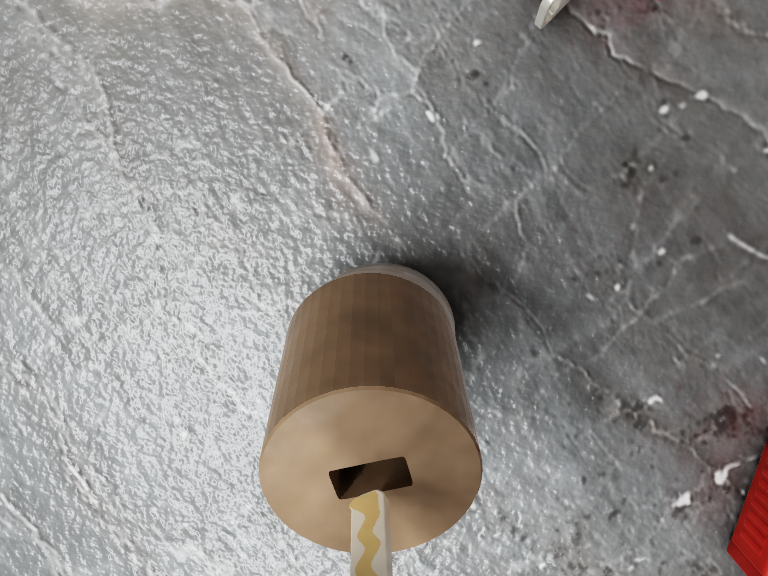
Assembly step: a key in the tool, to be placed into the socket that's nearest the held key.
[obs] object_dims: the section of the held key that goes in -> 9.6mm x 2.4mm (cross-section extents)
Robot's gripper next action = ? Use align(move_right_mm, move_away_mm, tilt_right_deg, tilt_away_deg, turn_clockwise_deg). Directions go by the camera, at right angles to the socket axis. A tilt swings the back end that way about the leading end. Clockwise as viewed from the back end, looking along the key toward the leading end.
align(0.4, 0.0, -1, 0, 12)
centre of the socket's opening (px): (371, 478)
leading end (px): (368, 496)
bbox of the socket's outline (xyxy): [327, 455, 413, 500]
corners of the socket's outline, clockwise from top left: (327, 471), (404, 455), (413, 485), (338, 500)
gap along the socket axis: 4.5 mm
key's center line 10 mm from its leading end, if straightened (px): (368, 539)
